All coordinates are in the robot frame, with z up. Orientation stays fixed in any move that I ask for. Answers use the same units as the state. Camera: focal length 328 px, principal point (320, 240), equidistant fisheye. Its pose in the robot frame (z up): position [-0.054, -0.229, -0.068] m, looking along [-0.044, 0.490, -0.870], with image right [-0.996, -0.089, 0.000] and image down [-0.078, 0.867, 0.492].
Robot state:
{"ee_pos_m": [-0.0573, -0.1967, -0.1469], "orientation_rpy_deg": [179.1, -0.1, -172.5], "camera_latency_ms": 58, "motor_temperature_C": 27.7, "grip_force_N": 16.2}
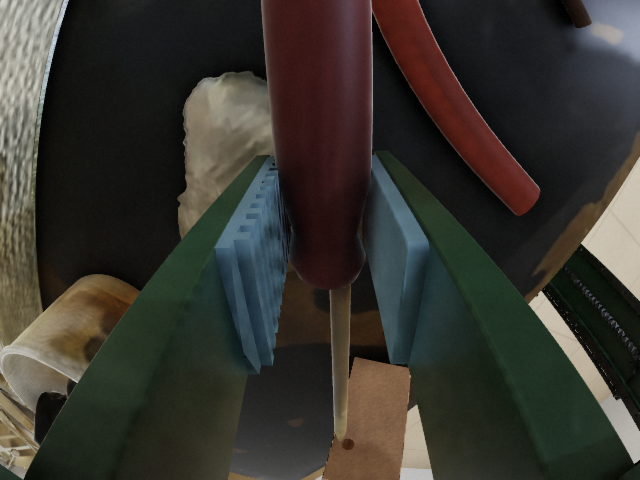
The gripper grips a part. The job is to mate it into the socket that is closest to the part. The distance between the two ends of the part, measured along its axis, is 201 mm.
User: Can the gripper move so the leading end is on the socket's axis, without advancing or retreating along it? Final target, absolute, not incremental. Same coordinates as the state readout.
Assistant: [-0.0622, -0.1967, -0.1465]
